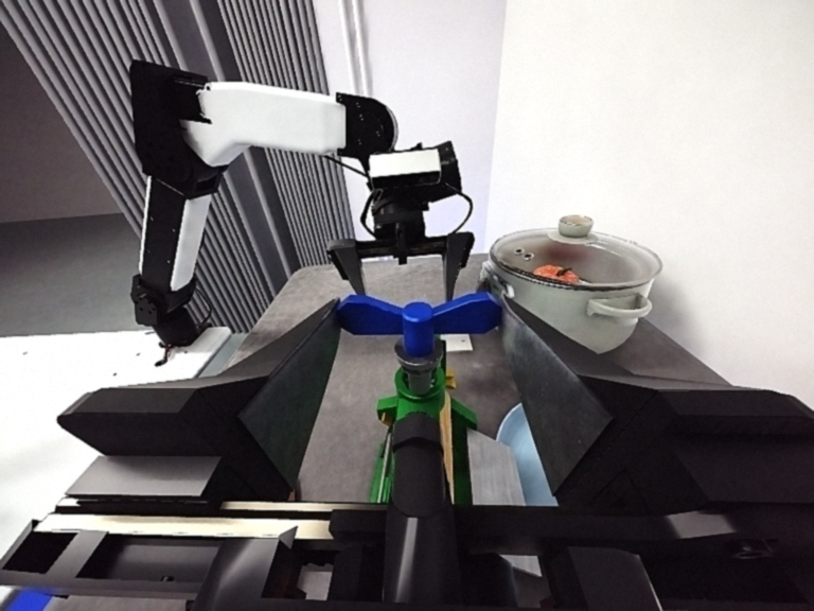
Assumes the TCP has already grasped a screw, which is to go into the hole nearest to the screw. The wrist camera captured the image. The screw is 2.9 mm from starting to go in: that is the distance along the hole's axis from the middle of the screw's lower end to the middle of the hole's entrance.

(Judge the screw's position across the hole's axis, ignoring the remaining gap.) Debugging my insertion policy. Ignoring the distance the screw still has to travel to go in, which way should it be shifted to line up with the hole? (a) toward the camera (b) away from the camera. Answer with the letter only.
b
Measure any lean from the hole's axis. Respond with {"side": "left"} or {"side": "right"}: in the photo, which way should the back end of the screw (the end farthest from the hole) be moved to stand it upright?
{"side": "left"}
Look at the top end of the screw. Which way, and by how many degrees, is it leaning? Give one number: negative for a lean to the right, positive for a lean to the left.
-1.6°
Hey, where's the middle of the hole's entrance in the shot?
[419, 377]
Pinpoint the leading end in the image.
[419, 387]
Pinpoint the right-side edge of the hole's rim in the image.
[436, 376]
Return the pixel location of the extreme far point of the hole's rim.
[418, 364]
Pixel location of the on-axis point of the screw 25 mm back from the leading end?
[419, 354]
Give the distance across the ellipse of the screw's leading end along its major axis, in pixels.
22
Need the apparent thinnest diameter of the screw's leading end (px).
18
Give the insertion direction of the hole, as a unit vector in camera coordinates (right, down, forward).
[0.07, 0.84, 0.54]
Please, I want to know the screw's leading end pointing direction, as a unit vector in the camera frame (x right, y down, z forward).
[0.04, 0.83, 0.56]
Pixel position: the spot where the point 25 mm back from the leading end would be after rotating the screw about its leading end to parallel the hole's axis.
[417, 354]
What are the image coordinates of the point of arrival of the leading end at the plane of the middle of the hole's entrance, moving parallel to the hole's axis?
[420, 390]
